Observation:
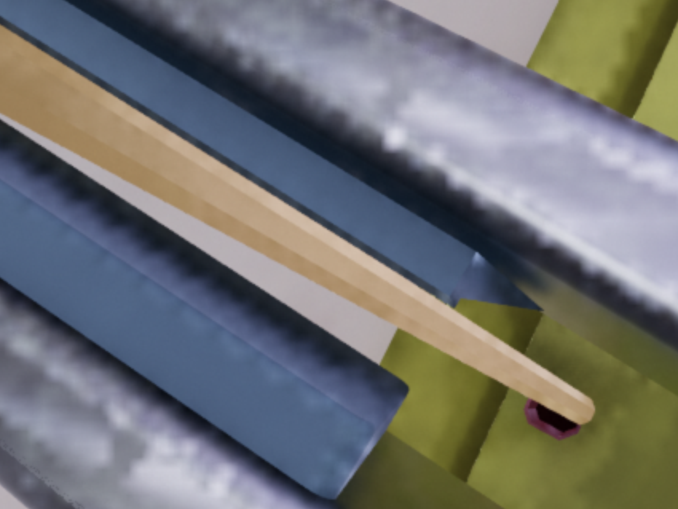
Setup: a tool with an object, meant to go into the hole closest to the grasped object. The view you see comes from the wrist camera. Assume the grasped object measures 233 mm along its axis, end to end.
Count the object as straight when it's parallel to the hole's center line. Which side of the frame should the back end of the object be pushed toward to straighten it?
Right
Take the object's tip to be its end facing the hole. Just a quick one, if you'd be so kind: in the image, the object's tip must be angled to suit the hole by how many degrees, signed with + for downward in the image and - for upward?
-15°
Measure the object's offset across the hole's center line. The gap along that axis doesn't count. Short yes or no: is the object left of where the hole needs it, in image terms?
No
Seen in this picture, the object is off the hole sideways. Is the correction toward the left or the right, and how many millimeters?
Toward the left, 3.8 mm
